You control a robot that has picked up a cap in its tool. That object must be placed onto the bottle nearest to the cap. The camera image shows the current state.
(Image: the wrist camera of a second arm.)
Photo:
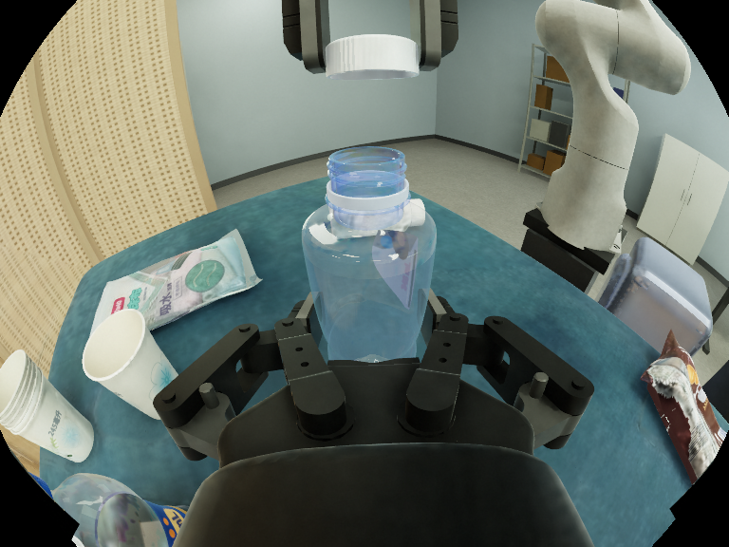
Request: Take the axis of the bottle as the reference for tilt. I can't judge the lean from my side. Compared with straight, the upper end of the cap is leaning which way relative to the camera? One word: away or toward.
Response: away
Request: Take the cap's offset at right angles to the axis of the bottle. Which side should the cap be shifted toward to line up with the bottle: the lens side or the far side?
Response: the lens side
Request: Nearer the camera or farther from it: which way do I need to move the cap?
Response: Nearer the camera.
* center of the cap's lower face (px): (372, 75)
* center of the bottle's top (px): (366, 154)
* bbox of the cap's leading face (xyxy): [326, 69, 418, 80]
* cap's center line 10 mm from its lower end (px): (371, 49)
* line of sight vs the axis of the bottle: 76°
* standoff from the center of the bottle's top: 29 mm
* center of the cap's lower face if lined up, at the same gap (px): (363, 75)
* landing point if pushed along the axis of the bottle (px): (374, 152)
